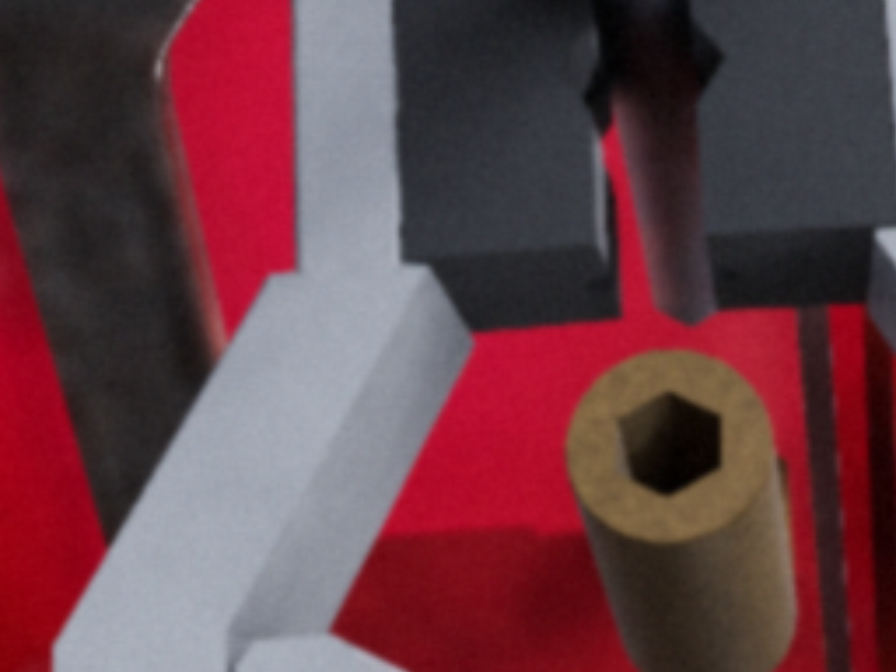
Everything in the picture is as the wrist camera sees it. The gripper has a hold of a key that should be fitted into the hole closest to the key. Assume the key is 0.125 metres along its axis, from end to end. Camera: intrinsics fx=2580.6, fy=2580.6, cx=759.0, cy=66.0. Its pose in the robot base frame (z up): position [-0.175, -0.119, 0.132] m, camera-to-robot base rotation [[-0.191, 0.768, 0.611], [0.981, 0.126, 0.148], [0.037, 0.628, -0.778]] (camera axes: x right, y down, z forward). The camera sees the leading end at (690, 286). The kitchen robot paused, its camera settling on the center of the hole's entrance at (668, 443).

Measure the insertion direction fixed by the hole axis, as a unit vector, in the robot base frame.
[0.90, 0.25, -0.35]

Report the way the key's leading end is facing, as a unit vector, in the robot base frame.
[0.83, 0.20, -0.53]

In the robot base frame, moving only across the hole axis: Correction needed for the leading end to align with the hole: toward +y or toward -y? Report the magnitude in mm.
4 mm -y

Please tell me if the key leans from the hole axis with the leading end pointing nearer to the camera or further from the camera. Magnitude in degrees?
11 degrees further

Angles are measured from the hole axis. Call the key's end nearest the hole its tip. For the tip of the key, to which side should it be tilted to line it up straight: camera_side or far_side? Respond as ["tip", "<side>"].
["tip", "camera_side"]

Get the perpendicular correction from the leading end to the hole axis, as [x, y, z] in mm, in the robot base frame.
[1.3, -3.9, 0.7]

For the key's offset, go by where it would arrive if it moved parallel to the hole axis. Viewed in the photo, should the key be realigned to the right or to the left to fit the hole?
Left

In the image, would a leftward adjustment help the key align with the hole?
Yes
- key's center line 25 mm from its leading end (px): (673, 189)
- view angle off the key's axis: 15 degrees
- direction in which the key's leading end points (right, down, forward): [0.02, 0.33, 0.94]
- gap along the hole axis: 28 mm
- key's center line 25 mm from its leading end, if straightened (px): (659, 121)
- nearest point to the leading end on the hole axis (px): (635, 300)
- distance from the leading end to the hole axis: 4 mm
